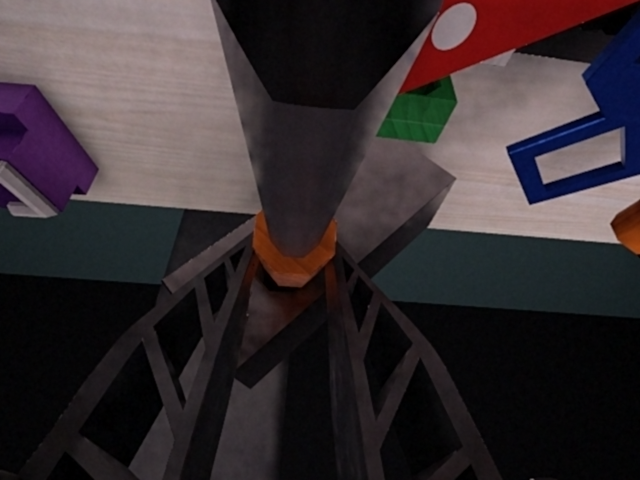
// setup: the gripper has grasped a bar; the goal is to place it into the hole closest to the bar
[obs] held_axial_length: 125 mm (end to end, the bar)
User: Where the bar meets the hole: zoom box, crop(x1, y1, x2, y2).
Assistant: crop(140, 40, 460, 360)
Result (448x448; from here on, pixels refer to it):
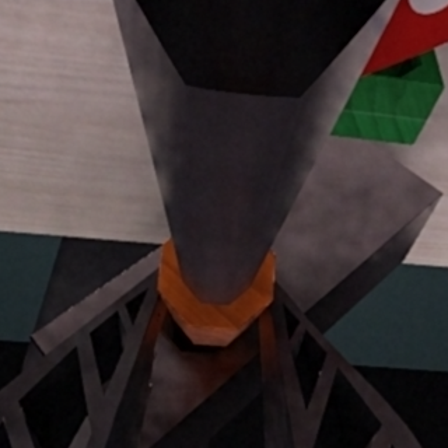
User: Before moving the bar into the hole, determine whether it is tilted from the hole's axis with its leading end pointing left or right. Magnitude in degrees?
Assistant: Left, 1°
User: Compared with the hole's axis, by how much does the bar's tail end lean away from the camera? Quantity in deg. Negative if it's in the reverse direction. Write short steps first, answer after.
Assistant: Leading end at [213, 308]
50 mm back along its center line: [220, 251]
If it were straight, that would be at [197, 143]
The difference has a component of 95.9 px closer to the camera
At about 5.9 px/mm, that's 95.9 / 5.9 = 16.3 mm
Its tail end leans asin(16.3 / 50) = 19° that way, so its leading end points farther from the camera
Answer: -19
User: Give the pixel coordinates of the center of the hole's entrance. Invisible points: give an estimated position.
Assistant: [201, 316]
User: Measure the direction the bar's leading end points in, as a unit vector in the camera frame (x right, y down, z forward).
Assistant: [-0.10, 0.20, 0.97]
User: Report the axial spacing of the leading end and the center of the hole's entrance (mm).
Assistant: 4.0 mm
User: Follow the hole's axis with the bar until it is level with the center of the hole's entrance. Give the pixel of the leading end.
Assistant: [214, 315]
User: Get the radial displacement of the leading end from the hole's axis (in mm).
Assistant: 3.0 mm
